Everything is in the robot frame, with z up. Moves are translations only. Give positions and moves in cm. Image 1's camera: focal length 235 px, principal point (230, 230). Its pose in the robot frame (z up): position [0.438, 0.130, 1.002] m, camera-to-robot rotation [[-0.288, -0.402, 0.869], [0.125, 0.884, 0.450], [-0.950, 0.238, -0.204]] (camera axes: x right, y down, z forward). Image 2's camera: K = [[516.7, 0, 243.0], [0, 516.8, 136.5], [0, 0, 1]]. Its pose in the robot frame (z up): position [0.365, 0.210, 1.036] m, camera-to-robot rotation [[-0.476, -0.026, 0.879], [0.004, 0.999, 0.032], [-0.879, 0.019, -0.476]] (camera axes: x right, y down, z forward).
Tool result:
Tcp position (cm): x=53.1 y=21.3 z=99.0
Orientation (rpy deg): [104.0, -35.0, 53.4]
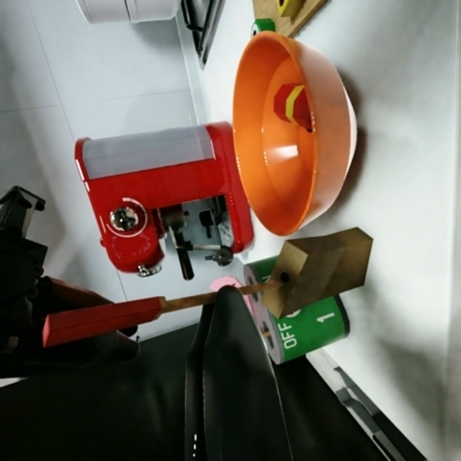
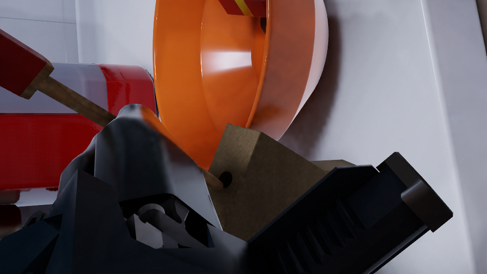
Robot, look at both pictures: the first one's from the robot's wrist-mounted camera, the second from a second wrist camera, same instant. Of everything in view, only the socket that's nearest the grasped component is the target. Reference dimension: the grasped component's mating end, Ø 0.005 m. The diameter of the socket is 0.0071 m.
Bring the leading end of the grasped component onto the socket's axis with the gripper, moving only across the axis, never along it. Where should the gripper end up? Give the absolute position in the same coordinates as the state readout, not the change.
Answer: x=53.2 y=21.0 z=98.9
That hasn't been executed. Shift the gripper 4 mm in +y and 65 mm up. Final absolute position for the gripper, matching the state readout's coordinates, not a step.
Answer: x=53.1 y=21.7 z=105.5
